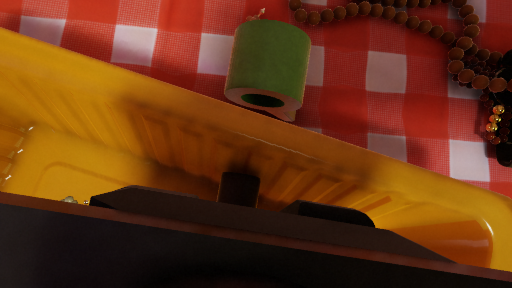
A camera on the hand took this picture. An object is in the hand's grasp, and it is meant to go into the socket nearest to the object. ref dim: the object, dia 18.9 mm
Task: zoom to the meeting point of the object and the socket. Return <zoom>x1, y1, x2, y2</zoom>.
<zoom>170, 70, 340, 240</zoom>
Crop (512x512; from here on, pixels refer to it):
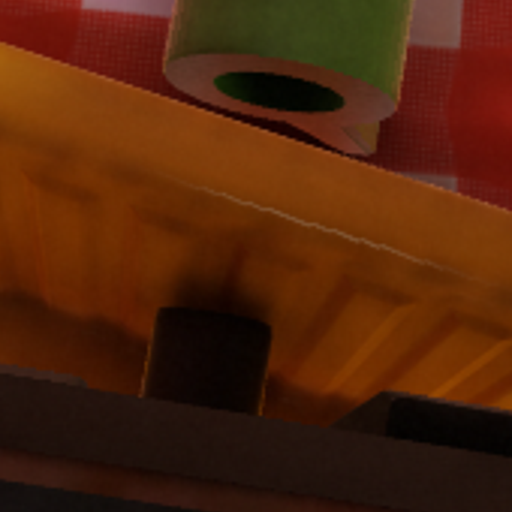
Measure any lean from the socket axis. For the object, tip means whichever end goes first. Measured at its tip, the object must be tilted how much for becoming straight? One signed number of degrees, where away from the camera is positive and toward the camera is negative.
-4°
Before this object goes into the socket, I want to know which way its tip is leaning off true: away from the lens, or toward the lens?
Away from the lens
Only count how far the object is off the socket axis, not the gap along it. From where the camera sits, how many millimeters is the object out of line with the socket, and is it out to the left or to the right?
4.0 mm, to the left
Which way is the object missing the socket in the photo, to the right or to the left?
It's missing it to the left.
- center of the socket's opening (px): [279, 93]
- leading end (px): [215, 314]
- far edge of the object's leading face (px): [215, 318]
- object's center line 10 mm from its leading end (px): [205, 377]
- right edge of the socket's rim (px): [345, 105]
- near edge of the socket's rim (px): [283, 74]
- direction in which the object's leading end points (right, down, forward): [0.16, -0.97, 0.17]
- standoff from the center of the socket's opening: 35.5 mm
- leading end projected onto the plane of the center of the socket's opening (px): [252, 98]
